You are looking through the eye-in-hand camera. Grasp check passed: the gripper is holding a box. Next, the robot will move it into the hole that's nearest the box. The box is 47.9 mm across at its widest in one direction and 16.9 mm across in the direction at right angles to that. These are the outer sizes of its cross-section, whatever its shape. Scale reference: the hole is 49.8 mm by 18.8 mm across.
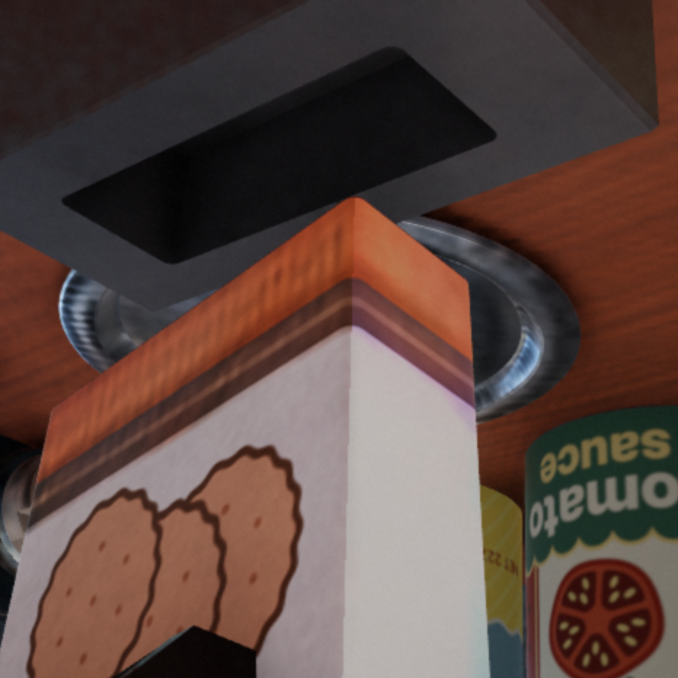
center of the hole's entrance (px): (266, 170)
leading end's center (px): (247, 344)
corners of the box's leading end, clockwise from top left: (48, 403), (355, 183), (473, 277), (164, 469)
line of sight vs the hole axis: 57°
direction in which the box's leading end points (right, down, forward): [0.03, -0.76, 0.65]
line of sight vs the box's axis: 49°
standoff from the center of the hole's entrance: 0.0206 m
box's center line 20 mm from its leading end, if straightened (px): (230, 525)
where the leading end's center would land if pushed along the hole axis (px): (263, 180)

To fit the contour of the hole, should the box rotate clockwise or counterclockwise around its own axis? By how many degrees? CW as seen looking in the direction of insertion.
6° clockwise

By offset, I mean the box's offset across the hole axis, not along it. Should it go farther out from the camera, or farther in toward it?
Farther in toward the camera, 2.0 mm.

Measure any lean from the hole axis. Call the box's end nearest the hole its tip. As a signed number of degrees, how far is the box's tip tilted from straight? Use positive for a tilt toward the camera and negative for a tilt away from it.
-15°

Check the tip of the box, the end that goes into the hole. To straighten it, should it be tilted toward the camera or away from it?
Toward the camera

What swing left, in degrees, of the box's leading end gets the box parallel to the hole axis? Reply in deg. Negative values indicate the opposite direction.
0
